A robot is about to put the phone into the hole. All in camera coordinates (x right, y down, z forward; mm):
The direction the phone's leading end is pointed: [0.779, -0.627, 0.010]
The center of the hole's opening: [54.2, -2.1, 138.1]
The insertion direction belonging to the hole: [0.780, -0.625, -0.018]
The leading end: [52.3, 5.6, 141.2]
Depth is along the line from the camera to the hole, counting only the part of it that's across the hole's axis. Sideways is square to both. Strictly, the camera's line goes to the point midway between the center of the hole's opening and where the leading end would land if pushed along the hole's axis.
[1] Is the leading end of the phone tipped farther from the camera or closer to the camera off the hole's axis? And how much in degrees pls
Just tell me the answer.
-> farther, 2°

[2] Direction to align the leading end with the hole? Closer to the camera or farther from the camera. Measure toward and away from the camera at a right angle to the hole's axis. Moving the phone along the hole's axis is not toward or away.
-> closer

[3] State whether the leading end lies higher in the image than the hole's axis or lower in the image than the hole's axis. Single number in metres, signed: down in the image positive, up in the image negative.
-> +0.004

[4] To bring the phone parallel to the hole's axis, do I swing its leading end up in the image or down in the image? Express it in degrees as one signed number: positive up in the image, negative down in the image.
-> -1
